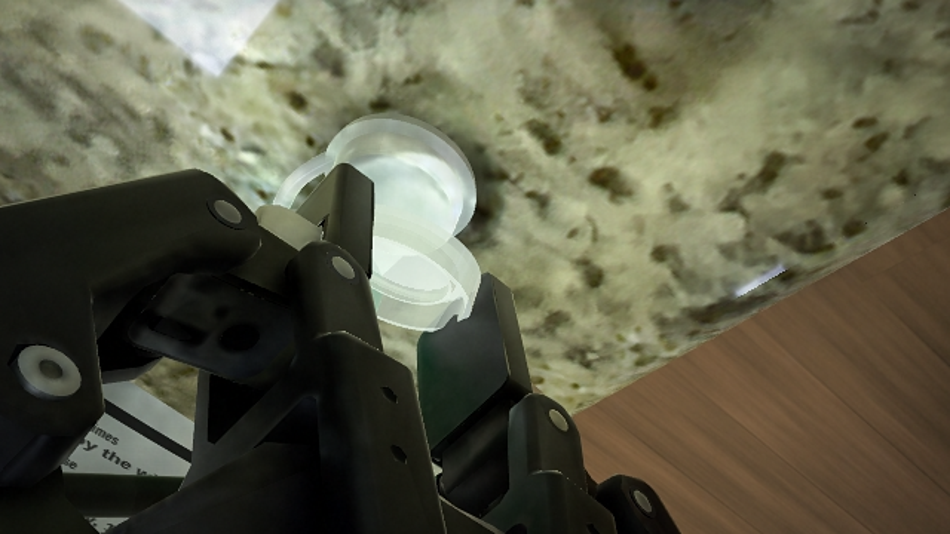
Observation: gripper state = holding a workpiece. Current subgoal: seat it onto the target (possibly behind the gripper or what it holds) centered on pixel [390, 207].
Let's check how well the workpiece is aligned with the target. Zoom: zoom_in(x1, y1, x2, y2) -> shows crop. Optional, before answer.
zoom_in(290, 100, 620, 430)
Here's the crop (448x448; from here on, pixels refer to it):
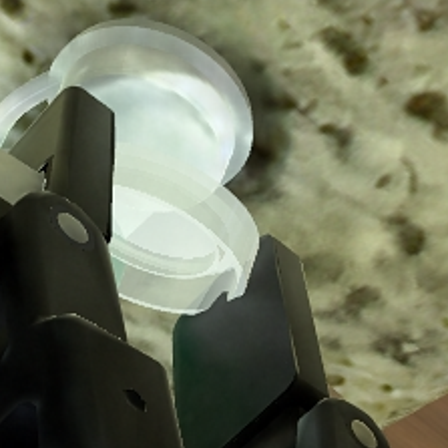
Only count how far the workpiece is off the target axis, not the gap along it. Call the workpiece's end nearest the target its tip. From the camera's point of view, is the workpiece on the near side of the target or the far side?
The far side.
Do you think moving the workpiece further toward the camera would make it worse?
No
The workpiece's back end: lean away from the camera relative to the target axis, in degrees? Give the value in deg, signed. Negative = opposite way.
+18
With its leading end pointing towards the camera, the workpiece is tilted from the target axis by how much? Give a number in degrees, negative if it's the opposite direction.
+18
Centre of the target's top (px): (136, 145)
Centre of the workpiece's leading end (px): (155, 210)
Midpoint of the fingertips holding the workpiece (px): (145, 215)
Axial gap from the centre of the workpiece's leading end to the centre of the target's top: 0.98 cm
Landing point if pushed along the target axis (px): (171, 167)
